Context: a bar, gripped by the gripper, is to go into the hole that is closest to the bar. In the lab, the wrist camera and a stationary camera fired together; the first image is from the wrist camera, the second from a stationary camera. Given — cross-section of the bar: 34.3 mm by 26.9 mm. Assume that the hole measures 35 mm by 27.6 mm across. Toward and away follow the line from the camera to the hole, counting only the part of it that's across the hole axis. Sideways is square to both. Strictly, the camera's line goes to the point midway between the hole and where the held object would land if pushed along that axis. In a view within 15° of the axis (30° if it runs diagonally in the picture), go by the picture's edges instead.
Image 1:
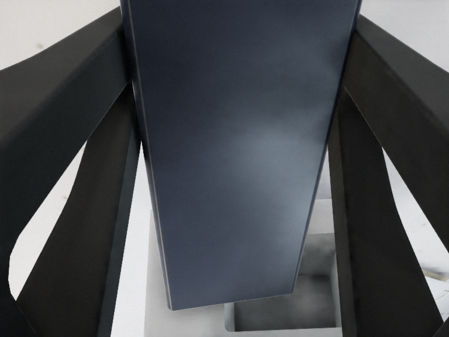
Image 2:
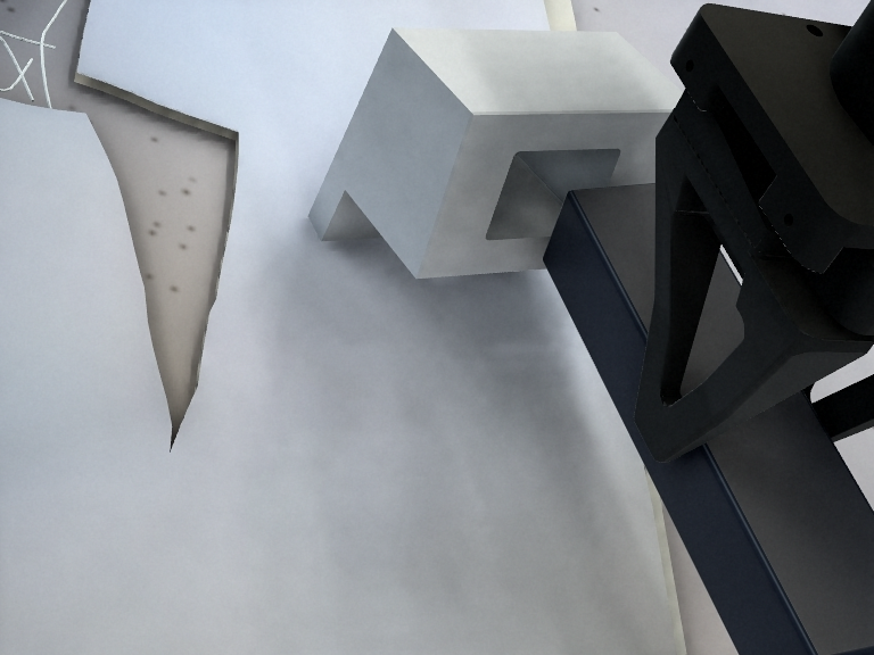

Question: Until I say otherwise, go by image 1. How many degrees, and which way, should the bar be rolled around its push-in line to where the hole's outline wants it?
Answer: 9° clockwise.

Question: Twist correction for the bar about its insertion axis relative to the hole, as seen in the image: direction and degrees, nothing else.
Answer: clockwise 9°

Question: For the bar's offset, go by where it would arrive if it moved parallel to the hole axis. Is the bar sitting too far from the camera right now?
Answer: Yes

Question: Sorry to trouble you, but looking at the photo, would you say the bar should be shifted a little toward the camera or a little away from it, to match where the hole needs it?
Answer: toward

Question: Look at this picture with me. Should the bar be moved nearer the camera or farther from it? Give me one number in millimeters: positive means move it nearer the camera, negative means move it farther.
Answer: +6.0 mm

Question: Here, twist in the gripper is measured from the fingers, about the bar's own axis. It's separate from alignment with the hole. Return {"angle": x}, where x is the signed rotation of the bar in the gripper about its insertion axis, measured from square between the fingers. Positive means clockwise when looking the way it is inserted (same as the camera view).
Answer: {"angle": -11}

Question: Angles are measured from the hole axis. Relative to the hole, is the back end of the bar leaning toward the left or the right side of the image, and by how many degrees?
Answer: Toward the right side, 7 degrees

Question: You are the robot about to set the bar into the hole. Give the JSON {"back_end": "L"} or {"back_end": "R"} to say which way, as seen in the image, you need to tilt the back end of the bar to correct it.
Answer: {"back_end": "L"}

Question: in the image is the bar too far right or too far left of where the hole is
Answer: too far left

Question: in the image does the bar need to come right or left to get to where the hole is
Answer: right

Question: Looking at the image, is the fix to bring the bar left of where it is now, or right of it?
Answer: The fix is to bring it right.

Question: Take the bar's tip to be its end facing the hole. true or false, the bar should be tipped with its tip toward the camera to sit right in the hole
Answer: false

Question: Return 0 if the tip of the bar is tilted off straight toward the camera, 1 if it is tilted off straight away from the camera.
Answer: 0
